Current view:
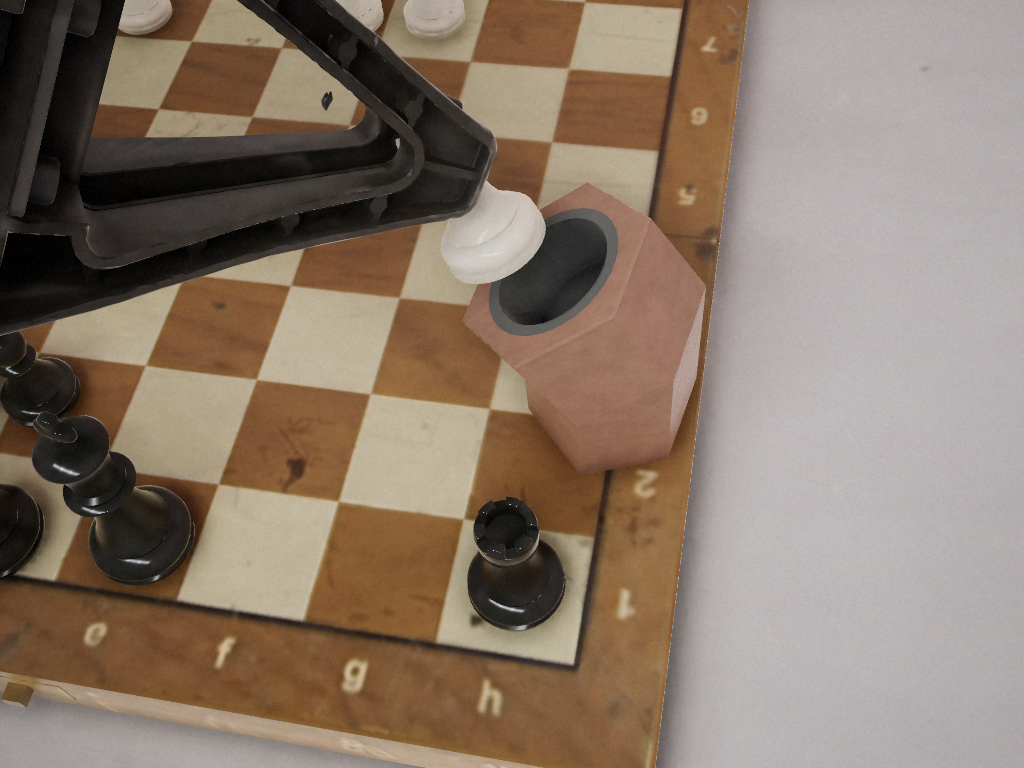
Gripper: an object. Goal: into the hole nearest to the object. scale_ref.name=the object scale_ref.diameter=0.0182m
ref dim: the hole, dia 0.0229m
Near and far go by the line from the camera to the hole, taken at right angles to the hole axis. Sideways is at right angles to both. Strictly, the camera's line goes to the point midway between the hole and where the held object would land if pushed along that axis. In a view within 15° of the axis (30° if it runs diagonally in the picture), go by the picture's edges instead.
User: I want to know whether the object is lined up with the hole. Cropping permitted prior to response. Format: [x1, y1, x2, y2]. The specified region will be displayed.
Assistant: [440, 180, 670, 410]
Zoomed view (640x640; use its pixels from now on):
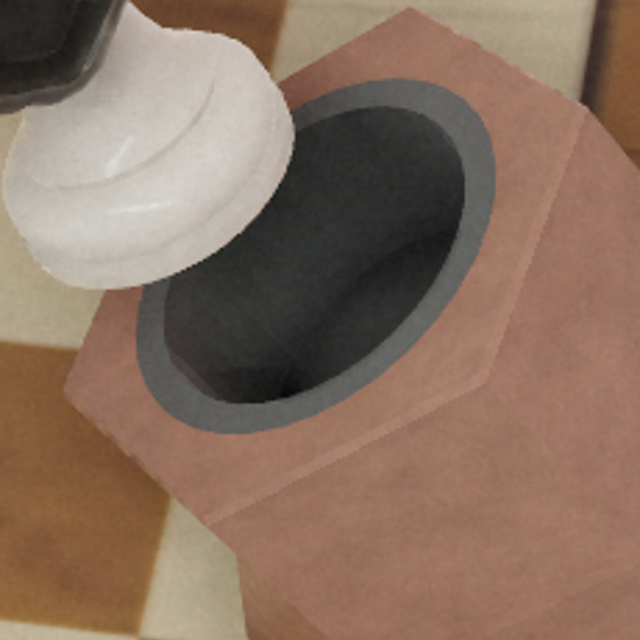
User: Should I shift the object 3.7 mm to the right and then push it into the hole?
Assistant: No. Tilt the object's back end 11 deg to the left, pivoting on its leading end. Then make that move, and push it straight in.
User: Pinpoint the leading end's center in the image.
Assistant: [163, 185]
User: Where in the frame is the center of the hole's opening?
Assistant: [310, 252]
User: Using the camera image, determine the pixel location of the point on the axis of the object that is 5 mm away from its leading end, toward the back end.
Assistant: [127, 127]
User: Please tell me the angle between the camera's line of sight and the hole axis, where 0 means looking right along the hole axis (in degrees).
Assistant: 52
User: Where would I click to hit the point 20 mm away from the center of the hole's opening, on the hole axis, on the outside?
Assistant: [126, 61]
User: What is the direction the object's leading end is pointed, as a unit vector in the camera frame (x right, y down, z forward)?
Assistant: [0.42, 0.62, 0.66]
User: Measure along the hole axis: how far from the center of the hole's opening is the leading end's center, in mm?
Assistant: 11.7 mm
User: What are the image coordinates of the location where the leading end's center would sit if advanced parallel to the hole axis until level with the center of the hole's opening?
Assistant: [268, 292]
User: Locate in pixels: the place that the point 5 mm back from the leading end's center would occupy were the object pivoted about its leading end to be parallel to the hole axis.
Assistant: [115, 137]
